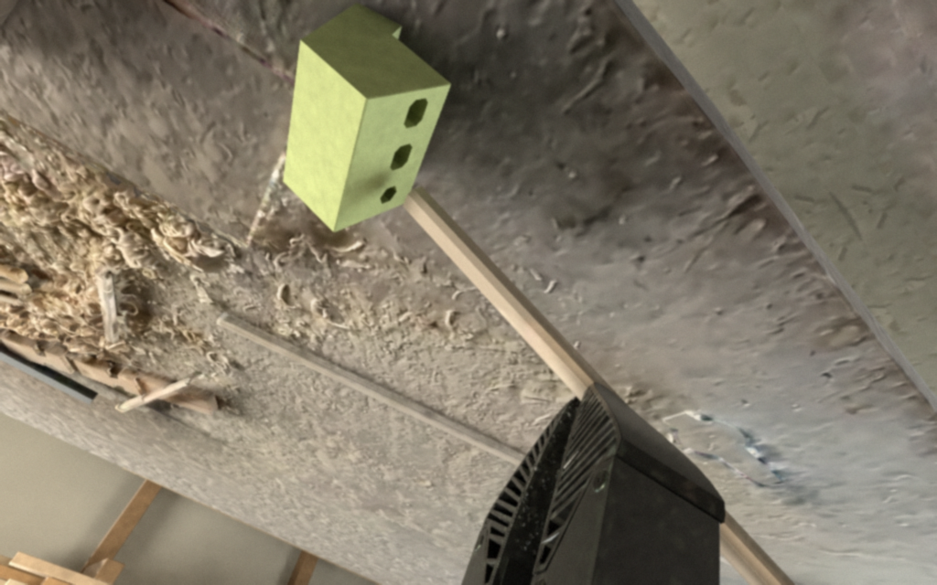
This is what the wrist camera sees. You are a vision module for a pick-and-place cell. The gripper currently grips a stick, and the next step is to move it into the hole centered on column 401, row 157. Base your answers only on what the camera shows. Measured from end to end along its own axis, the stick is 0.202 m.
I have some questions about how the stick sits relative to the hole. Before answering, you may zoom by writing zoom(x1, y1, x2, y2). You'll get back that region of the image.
zoom(350, 150, 510, 310)
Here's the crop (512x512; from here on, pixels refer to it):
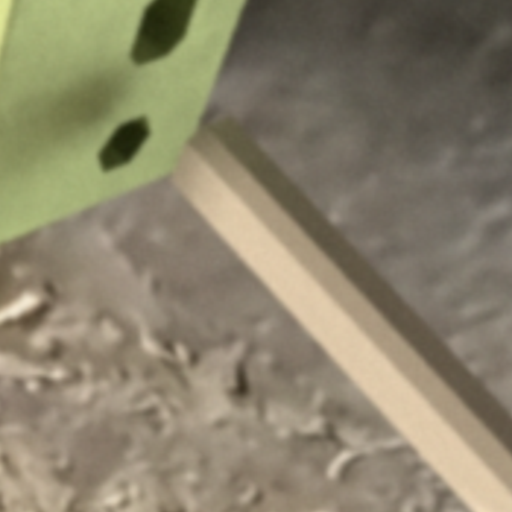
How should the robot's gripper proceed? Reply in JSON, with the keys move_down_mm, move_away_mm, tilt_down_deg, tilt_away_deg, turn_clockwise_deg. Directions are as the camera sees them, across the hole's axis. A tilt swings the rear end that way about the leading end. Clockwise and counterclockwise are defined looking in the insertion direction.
{"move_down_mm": -8.2, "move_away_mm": -3.5, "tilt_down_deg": -4, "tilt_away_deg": 2, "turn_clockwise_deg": 0}
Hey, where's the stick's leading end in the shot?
[204, 152]
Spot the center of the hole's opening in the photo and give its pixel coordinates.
[165, 23]
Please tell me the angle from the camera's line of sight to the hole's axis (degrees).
61°
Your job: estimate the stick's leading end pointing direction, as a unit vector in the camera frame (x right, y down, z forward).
[-0.65, -0.72, 0.24]
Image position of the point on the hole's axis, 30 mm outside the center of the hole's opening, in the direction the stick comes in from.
[341, 183]
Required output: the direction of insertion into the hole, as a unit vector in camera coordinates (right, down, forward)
[-0.71, -0.68, 0.21]
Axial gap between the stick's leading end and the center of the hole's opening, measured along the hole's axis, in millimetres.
13.1 mm
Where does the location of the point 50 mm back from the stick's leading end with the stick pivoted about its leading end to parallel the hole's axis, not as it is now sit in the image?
[504, 431]
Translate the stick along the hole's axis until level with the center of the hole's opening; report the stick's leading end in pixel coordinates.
[131, 84]
